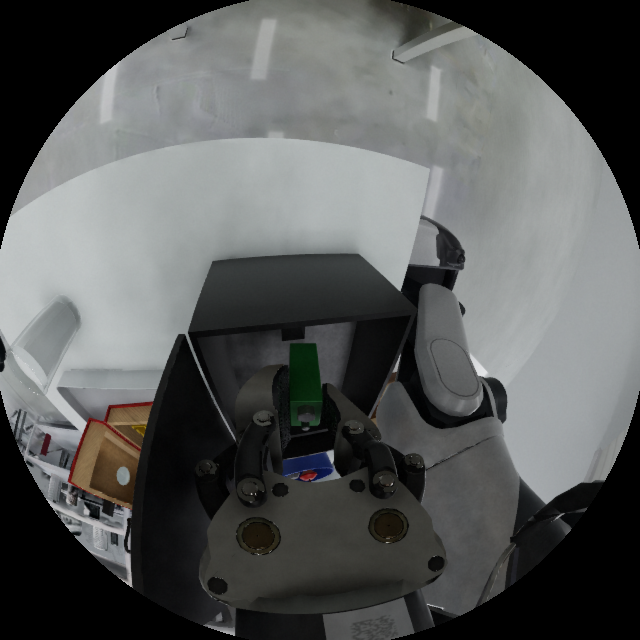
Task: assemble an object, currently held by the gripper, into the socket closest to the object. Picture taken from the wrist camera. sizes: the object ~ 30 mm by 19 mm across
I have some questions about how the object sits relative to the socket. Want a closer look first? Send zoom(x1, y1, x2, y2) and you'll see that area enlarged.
zoom(220, 250, 430, 460)
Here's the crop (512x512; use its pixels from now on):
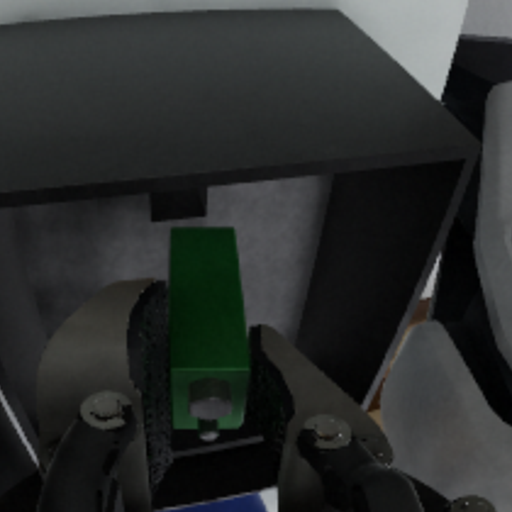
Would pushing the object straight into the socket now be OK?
Not yet. Tilt the object's rear end 10 deg to the right and 3 deg away from the viewer, pivoting on its leading end. Move the object 2 mm toward the viewer. Then push it straight in.
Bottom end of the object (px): (201, 261)
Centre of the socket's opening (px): (178, 185)
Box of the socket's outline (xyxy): [147, 144, 210, 222]
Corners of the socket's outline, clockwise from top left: (147, 150), (210, 144), (206, 216), (150, 222)
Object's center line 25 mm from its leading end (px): (204, 325)
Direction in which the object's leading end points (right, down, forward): [-0.09, -0.58, 0.81]
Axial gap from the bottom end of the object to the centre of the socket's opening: 36 mm
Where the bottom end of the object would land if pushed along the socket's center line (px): (180, 189)
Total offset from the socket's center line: 2 mm
